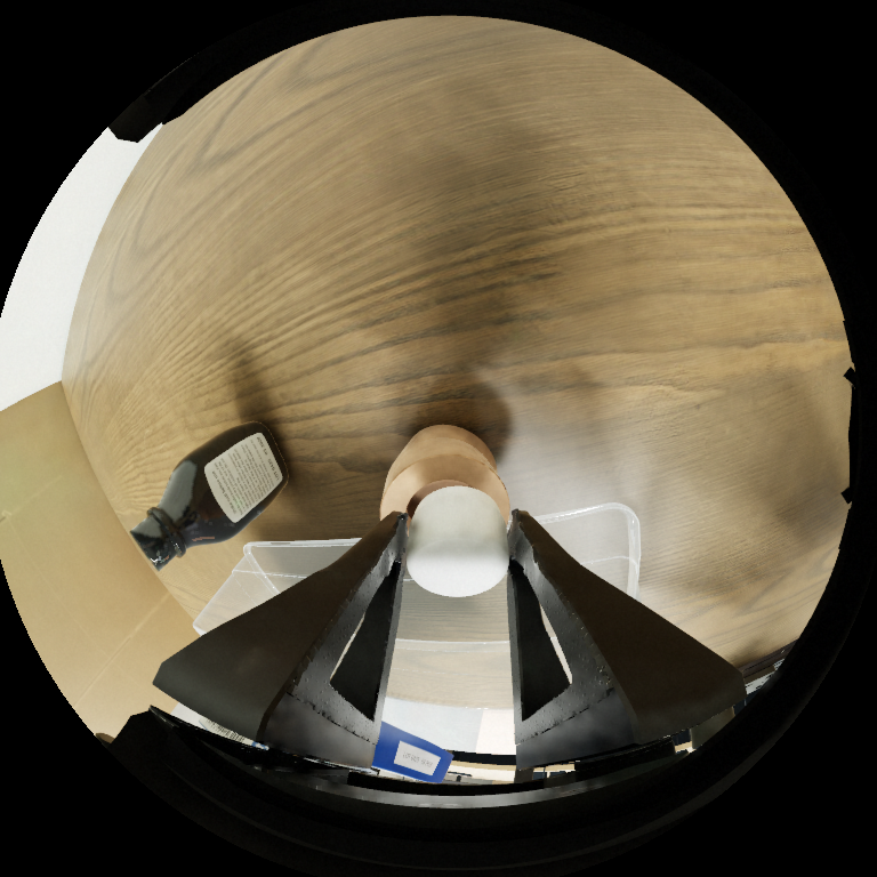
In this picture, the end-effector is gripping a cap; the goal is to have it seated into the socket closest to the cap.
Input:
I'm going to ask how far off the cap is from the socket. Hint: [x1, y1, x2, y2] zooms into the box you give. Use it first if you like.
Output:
[320, 400, 540, 620]
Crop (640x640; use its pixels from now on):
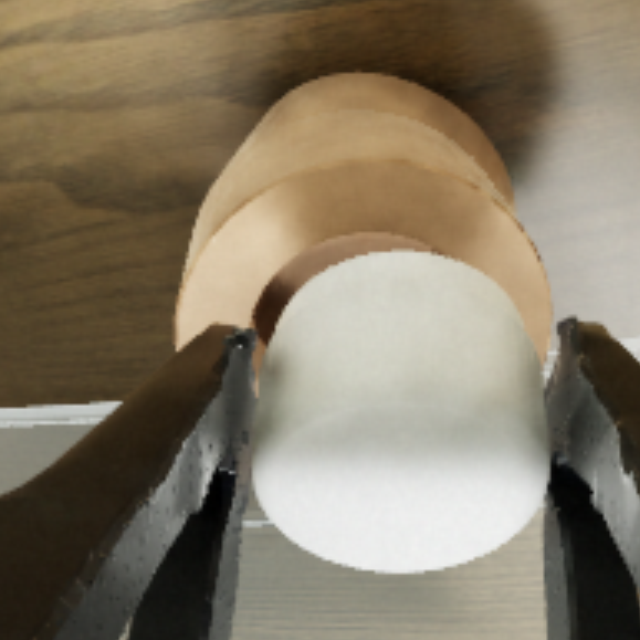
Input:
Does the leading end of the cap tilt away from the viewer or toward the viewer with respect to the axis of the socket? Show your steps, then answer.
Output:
If it were straight, the cap would be seen about 30° from end-on
It's seen about 41° from end-on
Its tail end leans 41 - 30 = 11° away from the viewer, so its leading end points toward the viewer
Answer: Toward
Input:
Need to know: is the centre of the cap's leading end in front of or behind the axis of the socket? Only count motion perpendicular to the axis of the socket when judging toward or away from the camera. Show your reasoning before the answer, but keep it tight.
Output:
Leading end at (400, 352), socket at (367, 342)
Gap along the axis ≈ 15.5 mm
Pushed straight in, it lands at (385, 294)
Its miss has a component of 42.6 px toward the viewer
Scale that way ≈ 6.7 px/mm
Offset = 42.6 / 6.7 = 6.4 mm
Answer: In front
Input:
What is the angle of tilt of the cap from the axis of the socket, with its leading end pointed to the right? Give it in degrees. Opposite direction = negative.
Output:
+9
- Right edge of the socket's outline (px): (483, 315)
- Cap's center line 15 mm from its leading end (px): (401, 447)
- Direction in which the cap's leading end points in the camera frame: [0.04, -0.43, 0.90]
